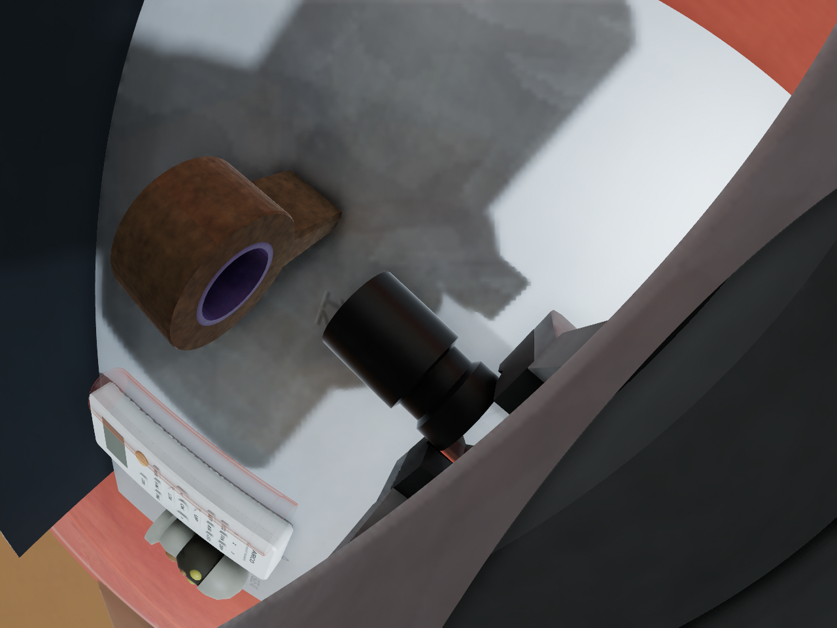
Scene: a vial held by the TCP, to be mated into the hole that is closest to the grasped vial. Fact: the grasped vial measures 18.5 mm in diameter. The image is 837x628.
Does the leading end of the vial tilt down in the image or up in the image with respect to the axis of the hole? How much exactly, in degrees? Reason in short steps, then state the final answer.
Leading end at (357, 307)
30 mm back along its center line: (471, 416)
If it were straight, that would be at (476, 406)
The difference has a component of 11.1 px down in the image
At about 5.21 px/mm, that's 11.1 / 5.21 = 2.1 mm
Its rear end leans asin(2.1 / 30) = 4° that way, so its leading end points up in the image
=> up, 4°
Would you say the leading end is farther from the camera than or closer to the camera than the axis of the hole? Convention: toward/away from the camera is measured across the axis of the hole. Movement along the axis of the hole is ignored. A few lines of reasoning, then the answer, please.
Leading end at (357, 307), hole at (236, 285)
Gap along the axis ≈ 23.6 mm
Pushed straight in, it lands at (271, 233)
Its miss has a component of 7.6 px closer to the camera
Scale that way ≈ 1.85 px/mm
Offset = 7.6 / 1.85 = 4.1 mm
=> closer
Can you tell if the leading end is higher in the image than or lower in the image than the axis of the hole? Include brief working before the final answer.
Leading end at (357, 307), hole at (236, 285)
Gap along the axis ≈ 23.6 mm
Pushed straight in, it lands at (271, 233)
Its miss has a component of 62.0 px up in the image
Scale that way ≈ 4.82 px/mm
Offset = 62.0 / 4.82 = 12.9 mm
=> higher
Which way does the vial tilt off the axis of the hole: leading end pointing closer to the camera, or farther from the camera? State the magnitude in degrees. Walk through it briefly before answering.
Leading end at (357, 307)
30 mm back along its center line: (471, 416)
If it were straight, that would be at (476, 406)
The difference has a component of 3.9 px closer to the camera
At about 1.3 px/mm, that's 3.9 / 1.3 = 3.0 mm
Its rear end leans asin(3.0 / 30) = 6° that way, so its leading end points farther from the camera
=> farther, 6°
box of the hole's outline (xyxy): [202, 248, 267, 320]
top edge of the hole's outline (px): (266, 250)
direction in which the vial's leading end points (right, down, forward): [-0.73, -0.68, 0.12]
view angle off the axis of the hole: 67°
